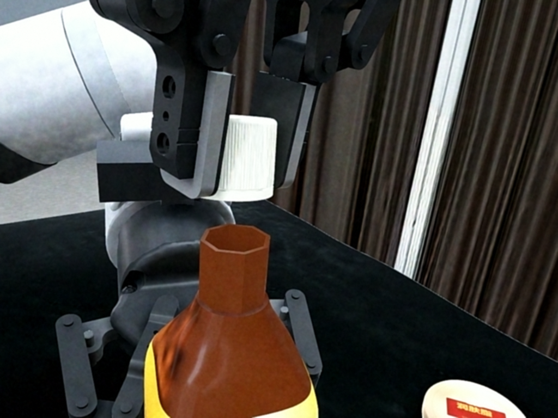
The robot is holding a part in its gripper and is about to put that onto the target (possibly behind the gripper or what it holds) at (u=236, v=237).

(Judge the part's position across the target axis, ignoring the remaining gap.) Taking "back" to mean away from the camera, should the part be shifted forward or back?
forward

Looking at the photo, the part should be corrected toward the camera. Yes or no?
Yes

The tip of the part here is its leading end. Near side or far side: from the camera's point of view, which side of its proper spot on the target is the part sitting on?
Far side

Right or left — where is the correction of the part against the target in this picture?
Right

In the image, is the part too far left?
Yes

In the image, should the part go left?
No

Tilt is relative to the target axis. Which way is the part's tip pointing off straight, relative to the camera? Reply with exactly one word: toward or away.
toward

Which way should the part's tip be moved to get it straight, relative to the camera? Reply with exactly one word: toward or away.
away

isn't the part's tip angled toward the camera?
yes
